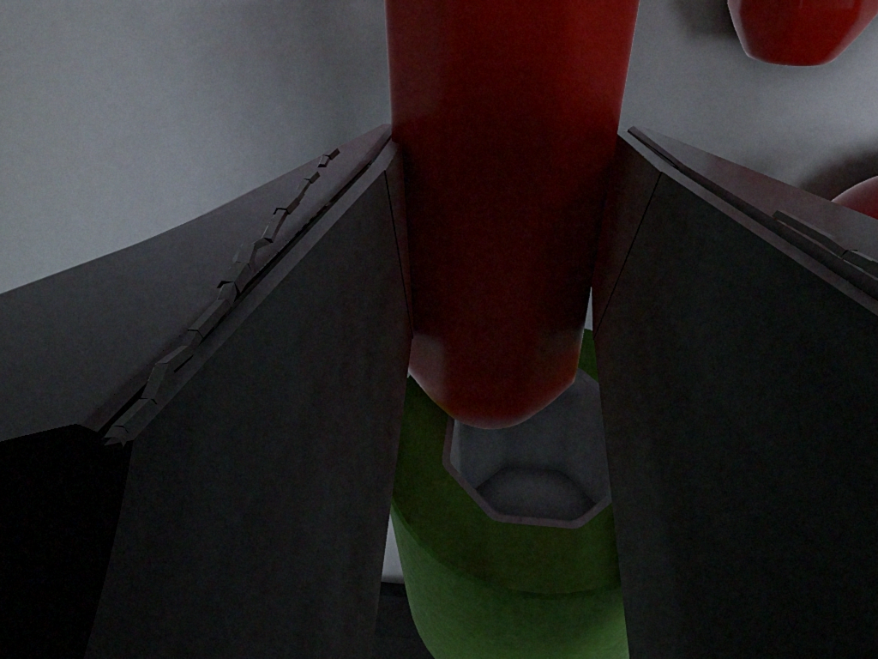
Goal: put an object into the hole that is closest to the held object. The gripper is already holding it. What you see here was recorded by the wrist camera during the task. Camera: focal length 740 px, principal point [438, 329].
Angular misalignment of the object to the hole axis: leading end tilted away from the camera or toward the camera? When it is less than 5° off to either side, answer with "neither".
Toward

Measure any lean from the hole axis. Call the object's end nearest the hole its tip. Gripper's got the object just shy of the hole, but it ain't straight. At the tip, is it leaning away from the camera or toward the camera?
Toward

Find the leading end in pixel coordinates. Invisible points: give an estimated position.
[489, 391]

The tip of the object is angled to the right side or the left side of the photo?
It is angled to the left side.

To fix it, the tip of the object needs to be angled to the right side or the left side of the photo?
It needs to be angled to the right side.

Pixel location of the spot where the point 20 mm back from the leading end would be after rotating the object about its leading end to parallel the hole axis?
[489, 256]

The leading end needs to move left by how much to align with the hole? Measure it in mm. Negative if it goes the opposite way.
-5.5

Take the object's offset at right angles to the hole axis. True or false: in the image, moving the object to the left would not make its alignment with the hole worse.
False

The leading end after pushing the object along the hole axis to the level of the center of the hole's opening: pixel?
[489, 394]

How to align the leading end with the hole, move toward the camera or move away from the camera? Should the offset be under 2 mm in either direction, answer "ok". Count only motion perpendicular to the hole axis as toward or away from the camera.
Toward

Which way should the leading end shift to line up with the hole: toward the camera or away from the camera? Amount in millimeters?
Toward, 5.3 mm

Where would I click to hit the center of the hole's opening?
[539, 438]

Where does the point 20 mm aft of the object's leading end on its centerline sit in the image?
[497, 240]

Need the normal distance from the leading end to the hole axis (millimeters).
7.6 mm

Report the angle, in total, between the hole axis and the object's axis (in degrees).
6.5°
